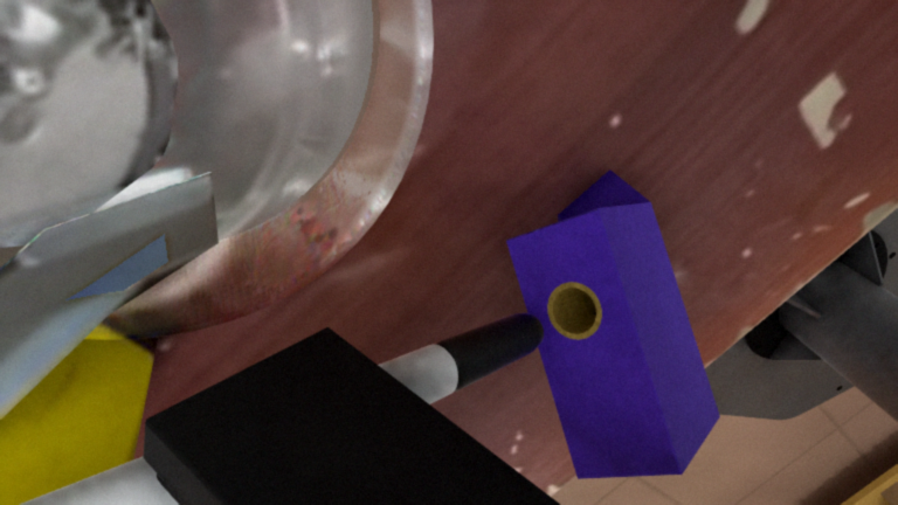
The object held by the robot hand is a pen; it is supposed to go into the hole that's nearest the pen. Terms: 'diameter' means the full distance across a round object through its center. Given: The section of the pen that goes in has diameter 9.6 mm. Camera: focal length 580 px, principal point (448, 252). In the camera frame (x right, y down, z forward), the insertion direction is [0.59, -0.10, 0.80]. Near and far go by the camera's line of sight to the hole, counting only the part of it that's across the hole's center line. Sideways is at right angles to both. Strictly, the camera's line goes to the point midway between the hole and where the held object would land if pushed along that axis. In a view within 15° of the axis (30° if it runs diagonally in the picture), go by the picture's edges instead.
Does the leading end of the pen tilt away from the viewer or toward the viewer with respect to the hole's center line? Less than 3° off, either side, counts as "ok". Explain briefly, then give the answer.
If it were straight, the pen would be seen about 31° from end-on
It's seen about 40° from end-on
Its back end leans 40 - 31 = 9° away from the viewer, so its leading end points toward the viewer
Answer: Toward
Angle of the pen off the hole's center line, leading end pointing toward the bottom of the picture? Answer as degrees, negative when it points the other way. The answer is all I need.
0
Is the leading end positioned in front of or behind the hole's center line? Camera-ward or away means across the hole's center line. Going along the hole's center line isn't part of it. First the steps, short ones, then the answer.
Leading end at (531, 329), hole at (573, 310)
Gap along the axis ≈ 7.2 mm
Pushed straight in, it lands at (546, 322)
Its miss has a component of 29.6 px away from the viewer
Scale that way ≈ 3.9 px/mm
Offset = 29.6 / 3.9 = 7.6 mm
Answer: Behind
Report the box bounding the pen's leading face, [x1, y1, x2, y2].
[517, 311, 547, 346]
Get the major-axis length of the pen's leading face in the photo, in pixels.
37 px
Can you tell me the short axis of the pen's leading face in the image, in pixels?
28 px
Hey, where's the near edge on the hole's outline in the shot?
(593, 302)
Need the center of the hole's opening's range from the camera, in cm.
13.3 cm
